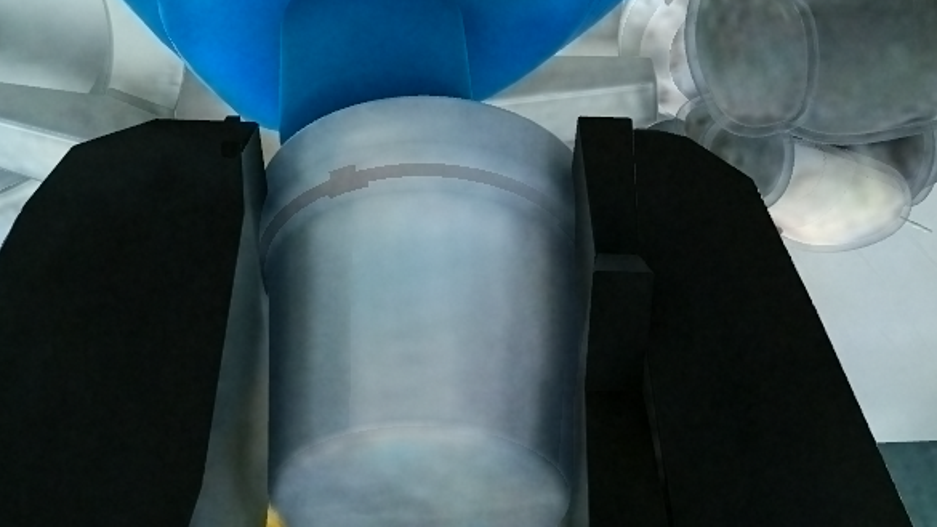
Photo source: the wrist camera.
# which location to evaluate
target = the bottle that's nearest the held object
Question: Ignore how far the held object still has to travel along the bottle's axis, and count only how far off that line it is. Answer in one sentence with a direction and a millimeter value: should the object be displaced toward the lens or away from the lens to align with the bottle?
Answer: It should be displaced 1.6 mm away from the lens.
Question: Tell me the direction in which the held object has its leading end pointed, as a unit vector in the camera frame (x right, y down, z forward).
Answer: [-0.02, -0.76, 0.65]
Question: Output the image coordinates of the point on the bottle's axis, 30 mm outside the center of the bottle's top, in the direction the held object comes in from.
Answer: (393, 486)
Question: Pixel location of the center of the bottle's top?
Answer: (378, 140)
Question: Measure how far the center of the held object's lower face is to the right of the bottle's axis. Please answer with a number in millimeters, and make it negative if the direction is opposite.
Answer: 3.5
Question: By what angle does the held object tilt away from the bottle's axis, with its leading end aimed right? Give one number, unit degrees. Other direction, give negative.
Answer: 4
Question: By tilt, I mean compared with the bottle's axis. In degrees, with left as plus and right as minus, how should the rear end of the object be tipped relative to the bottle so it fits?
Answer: -4°
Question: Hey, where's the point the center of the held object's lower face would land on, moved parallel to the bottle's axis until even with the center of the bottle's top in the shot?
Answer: (422, 124)
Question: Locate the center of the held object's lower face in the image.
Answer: (428, 208)
